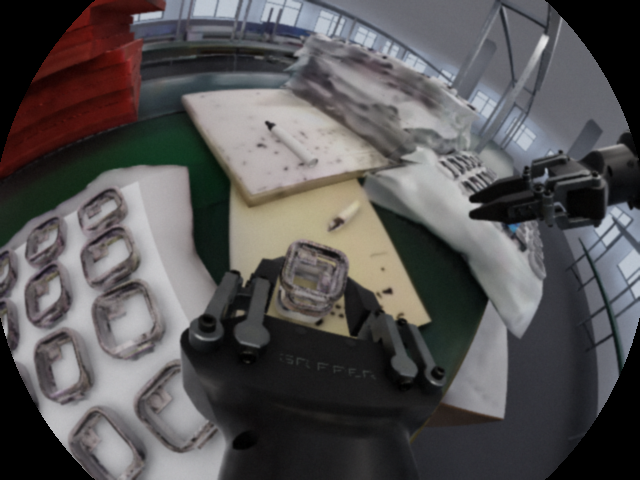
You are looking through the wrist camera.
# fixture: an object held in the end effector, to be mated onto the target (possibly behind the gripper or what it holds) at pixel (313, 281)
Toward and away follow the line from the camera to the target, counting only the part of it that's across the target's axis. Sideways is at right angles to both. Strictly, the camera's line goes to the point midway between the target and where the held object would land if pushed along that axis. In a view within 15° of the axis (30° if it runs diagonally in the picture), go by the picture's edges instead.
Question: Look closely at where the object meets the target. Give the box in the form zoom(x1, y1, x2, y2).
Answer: zoom(270, 210, 380, 320)
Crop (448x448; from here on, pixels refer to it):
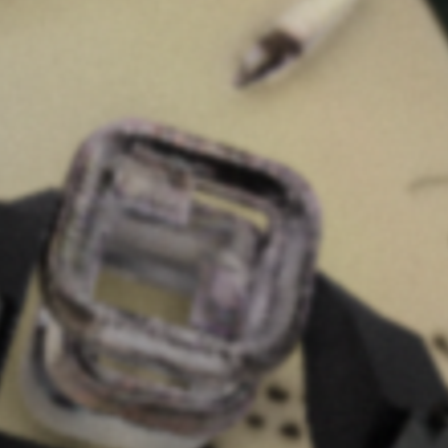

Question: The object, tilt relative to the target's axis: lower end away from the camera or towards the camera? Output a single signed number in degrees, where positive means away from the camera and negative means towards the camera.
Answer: 10.8

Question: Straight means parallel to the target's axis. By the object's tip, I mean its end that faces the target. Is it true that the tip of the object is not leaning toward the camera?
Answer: Yes

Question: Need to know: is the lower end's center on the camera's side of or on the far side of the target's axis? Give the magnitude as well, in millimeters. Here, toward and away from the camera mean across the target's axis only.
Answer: 1 mm to the far side

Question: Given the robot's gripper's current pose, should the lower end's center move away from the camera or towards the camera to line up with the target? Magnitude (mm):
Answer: 1 mm towards

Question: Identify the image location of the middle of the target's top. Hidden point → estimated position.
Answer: [175, 291]

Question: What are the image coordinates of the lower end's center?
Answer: [178, 258]

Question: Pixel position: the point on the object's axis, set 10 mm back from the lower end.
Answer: [190, 240]

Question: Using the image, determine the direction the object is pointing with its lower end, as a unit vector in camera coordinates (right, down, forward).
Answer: [-0.25, 0.47, 0.85]

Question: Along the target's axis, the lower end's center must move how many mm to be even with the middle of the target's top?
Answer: 9 mm

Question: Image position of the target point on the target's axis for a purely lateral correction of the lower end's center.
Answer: [189, 268]

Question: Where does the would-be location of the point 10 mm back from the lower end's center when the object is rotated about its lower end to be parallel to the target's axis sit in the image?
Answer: [193, 231]

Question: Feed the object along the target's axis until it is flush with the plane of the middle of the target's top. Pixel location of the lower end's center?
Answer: [165, 282]
